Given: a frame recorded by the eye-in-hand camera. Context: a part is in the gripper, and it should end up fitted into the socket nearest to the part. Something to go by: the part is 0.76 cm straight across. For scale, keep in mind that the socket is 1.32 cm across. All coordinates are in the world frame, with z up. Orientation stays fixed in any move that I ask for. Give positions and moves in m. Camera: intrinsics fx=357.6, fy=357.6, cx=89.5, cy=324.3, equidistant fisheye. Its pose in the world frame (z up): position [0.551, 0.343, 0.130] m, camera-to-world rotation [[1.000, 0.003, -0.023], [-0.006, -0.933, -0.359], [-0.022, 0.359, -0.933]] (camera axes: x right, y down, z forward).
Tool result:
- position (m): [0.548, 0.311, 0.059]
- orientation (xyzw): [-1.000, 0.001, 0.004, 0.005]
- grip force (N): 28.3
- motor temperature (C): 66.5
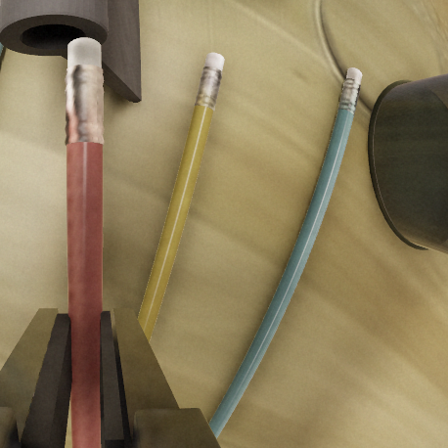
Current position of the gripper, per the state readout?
[0.548, 0.311, 0.059]
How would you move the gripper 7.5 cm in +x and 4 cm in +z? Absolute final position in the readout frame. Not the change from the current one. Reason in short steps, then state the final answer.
Now at [0.548, 0.311, 0.059]
Move by [0.075, 0.000, 0.040]
x: 0.548 + 0.075 = 0.623
y: 0.311 + 0.000 = 0.311
z: 0.059 + 0.040 = 0.099
Answer: [0.623, 0.311, 0.099]
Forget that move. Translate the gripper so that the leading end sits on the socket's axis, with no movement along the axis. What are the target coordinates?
[0.542, 0.311, 0.060]
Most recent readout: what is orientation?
[-1.000, 0.001, 0.004, 0.005]
